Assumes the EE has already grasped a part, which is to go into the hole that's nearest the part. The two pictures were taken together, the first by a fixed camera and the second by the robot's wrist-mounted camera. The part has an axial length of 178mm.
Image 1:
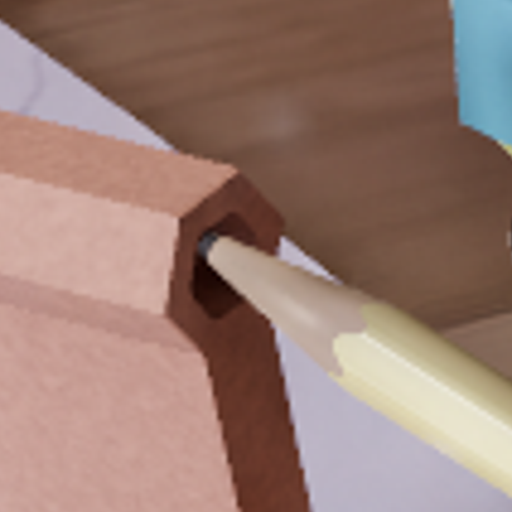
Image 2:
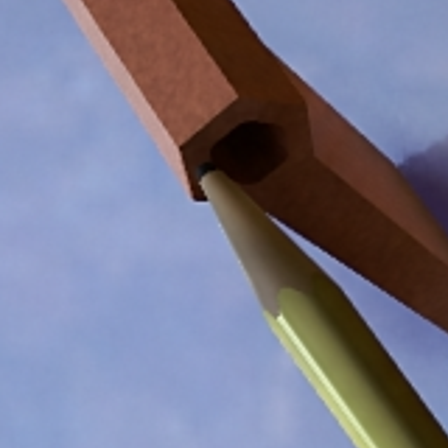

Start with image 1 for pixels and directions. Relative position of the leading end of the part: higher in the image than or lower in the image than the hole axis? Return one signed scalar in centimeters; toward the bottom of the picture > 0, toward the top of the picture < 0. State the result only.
-0.15
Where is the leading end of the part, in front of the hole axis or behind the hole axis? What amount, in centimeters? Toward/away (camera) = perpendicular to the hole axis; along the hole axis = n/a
0.55 cm in front
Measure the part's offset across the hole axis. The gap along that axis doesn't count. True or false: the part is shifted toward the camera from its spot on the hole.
True
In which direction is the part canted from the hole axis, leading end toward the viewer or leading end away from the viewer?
Toward
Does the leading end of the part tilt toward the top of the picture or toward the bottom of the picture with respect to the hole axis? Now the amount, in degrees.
16° up
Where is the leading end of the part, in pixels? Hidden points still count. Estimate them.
(202, 240)
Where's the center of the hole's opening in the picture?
(224, 266)
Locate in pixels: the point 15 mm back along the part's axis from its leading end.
(352, 336)
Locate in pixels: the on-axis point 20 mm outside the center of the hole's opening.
(429, 318)
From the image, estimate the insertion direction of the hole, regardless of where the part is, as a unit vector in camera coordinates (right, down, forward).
[-0.77, -0.19, 0.61]
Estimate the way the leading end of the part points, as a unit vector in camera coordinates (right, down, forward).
[-0.76, -0.48, 0.44]
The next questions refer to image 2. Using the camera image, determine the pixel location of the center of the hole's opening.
(250, 153)
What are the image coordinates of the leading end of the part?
(201, 164)
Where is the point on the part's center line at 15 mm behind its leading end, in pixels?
(292, 289)
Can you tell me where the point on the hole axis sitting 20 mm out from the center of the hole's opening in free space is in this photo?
(345, 292)
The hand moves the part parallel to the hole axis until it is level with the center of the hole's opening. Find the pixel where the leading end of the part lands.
(194, 153)
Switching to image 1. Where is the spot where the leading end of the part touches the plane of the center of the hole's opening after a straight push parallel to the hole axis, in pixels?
(187, 236)
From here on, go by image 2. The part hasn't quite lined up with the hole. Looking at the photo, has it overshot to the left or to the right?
It has overshot to the left.
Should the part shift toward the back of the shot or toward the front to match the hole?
Toward the back
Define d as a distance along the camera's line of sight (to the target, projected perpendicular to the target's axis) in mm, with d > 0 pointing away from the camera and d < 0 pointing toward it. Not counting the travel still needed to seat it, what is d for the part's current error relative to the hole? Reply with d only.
-3.5
